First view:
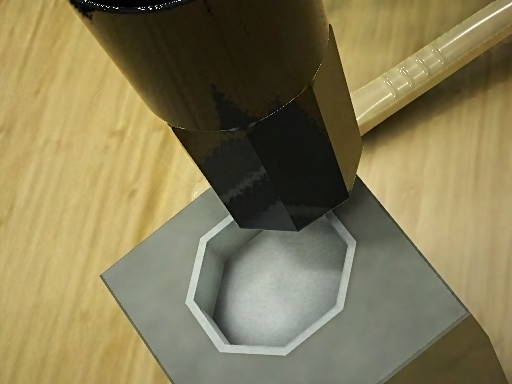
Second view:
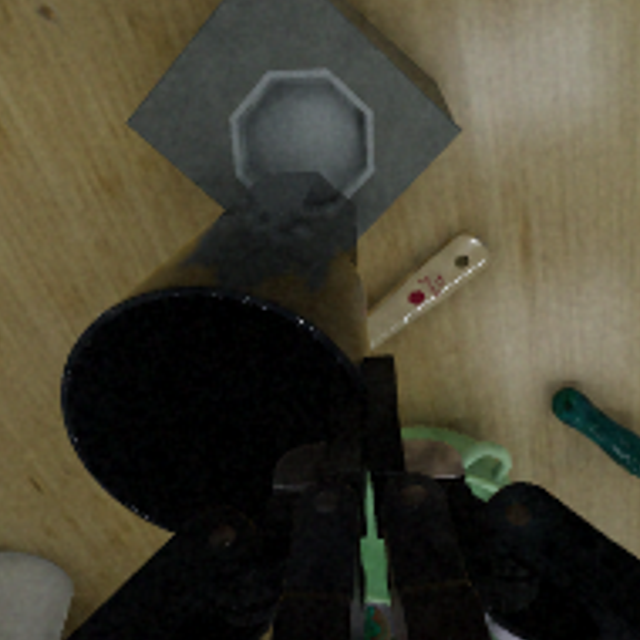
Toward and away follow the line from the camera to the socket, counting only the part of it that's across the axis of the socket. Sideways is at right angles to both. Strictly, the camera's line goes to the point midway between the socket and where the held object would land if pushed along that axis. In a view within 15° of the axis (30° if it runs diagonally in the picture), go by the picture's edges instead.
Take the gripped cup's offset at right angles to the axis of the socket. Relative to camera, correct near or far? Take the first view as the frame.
Near
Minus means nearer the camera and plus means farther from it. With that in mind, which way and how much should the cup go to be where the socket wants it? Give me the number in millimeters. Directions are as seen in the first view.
-20 mm
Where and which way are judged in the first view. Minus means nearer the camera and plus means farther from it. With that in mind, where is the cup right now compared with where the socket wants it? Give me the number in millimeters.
+20 mm
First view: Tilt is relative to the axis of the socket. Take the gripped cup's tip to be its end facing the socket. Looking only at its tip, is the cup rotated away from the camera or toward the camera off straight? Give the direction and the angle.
Toward the camera, 3°
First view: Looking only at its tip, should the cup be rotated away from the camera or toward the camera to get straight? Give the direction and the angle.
Away from the camera, 3°
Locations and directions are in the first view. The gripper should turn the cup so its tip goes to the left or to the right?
So the tip goes to the right.
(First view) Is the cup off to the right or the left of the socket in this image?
The right
